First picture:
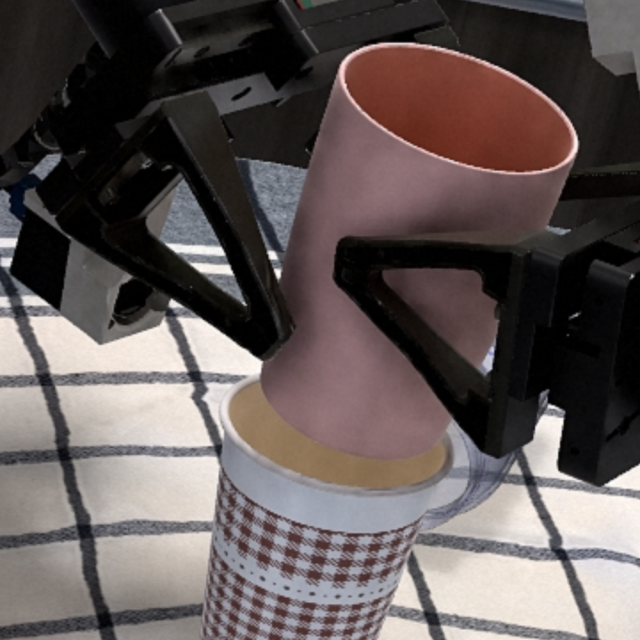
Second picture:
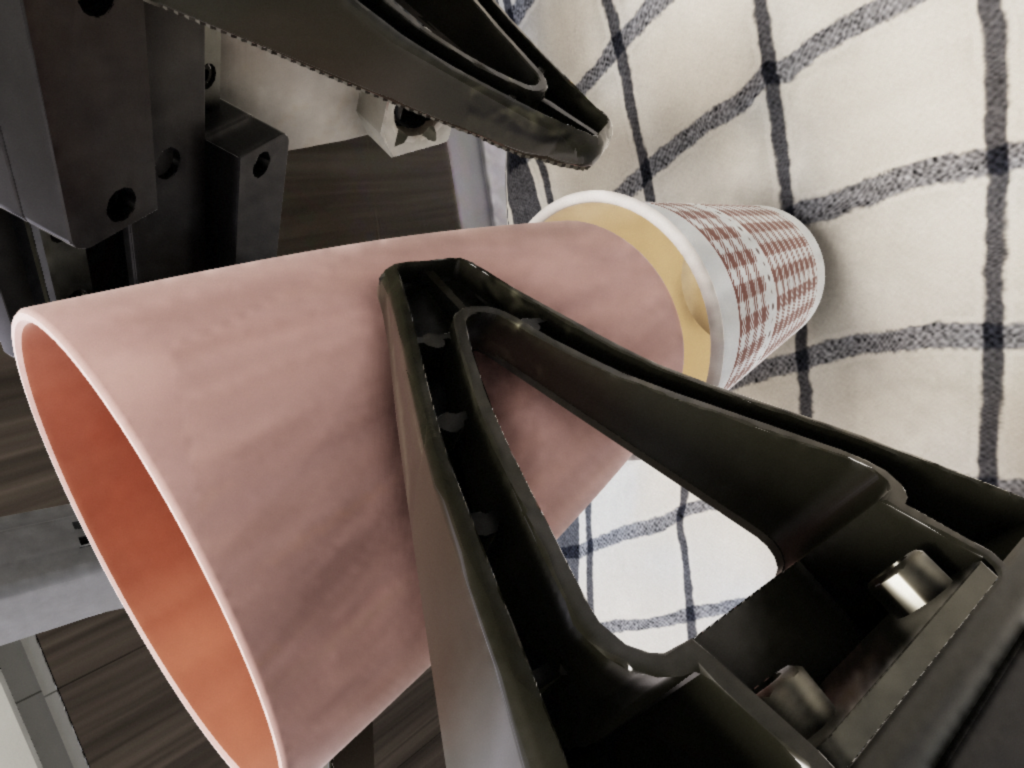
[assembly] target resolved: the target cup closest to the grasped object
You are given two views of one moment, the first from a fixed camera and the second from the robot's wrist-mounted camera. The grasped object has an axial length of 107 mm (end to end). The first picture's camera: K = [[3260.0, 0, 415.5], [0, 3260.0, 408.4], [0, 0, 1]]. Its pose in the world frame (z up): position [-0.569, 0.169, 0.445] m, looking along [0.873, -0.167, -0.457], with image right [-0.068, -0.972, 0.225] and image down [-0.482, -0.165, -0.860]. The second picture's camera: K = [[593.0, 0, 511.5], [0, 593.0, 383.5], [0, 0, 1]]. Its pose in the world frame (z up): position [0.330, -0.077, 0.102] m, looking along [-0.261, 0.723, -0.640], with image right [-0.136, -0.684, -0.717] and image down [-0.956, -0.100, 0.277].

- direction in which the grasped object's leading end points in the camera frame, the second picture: [0.65, -0.35, 0.67]
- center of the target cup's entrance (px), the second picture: [592, 333]
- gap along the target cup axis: 7.5 mm
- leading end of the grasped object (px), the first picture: [351, 406]
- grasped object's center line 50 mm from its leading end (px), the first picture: [400, 269]
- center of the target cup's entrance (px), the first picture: [338, 428]
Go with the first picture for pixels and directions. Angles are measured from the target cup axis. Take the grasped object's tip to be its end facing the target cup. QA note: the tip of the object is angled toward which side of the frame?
Left
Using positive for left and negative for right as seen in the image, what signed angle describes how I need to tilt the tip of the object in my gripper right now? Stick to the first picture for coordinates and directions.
-5°
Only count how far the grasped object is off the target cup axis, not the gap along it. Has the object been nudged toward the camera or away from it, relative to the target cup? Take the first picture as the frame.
Away from it
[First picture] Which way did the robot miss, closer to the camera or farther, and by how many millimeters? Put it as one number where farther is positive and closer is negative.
+1.7 mm
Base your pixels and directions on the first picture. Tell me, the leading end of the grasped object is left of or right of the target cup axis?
right
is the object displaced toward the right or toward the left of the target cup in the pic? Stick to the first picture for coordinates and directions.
toward the right
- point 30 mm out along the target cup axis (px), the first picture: [359, 342]
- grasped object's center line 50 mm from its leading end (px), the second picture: [438, 409]
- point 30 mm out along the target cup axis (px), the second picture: [512, 361]
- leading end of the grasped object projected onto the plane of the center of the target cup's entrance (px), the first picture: [345, 427]
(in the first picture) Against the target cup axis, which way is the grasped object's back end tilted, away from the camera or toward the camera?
toward
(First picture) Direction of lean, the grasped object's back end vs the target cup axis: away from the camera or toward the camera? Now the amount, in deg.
toward, 3 deg
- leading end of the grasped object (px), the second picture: [580, 335]
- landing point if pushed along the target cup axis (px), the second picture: [599, 329]
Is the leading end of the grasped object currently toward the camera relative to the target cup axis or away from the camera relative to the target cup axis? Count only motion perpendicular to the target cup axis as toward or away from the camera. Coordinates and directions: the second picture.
toward
